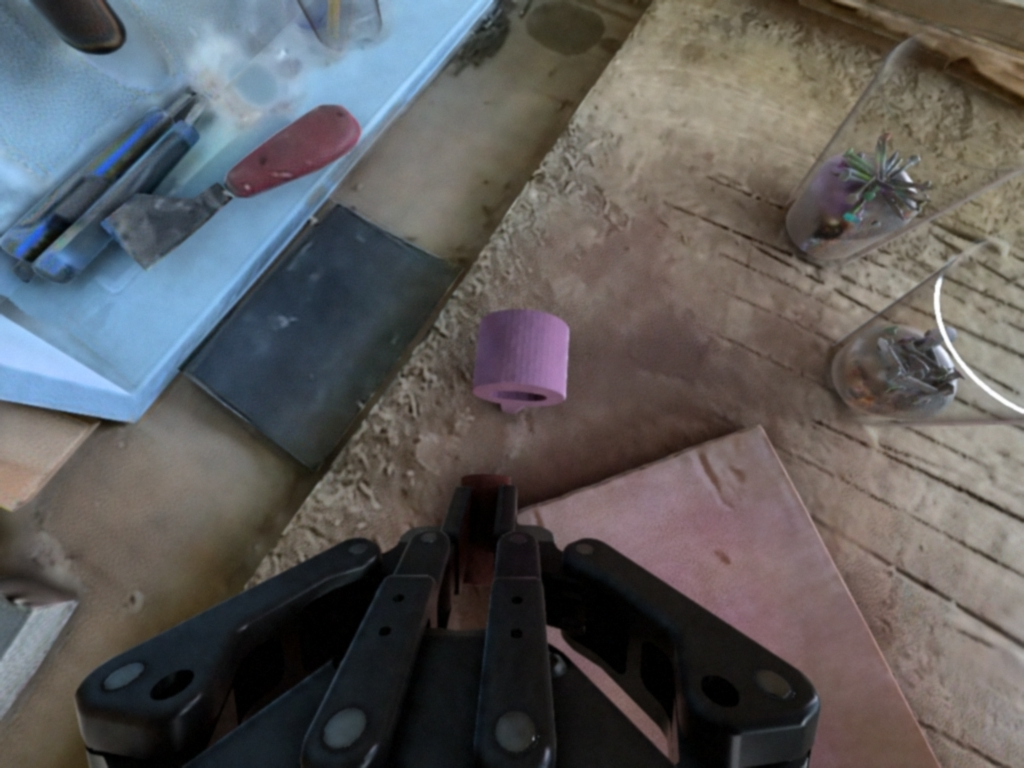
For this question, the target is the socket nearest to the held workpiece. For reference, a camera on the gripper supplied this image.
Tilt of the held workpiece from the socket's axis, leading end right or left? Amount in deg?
left, 4.7°
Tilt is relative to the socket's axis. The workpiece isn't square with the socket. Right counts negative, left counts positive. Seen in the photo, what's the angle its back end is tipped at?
-4.7°
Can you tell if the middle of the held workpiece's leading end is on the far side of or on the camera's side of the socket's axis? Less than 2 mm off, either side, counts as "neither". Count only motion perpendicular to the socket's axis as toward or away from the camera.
far side
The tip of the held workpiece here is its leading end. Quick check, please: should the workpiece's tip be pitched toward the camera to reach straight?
Yes
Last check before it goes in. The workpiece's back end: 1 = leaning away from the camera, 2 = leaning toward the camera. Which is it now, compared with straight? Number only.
2
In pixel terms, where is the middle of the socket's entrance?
(518, 396)
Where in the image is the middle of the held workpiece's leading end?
(486, 475)
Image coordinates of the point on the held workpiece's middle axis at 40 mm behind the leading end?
(483, 583)
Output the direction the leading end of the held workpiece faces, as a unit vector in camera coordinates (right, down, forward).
[0.00, -0.95, 0.32]
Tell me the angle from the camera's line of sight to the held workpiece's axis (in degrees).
84.2°
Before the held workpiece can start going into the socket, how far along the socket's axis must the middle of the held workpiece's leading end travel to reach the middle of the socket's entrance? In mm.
32.7 mm
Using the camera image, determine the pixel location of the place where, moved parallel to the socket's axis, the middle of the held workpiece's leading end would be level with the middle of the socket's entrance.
(493, 397)
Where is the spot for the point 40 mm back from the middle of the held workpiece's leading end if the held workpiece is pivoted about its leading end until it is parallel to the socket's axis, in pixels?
(475, 582)
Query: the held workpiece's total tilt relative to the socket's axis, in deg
5.8°
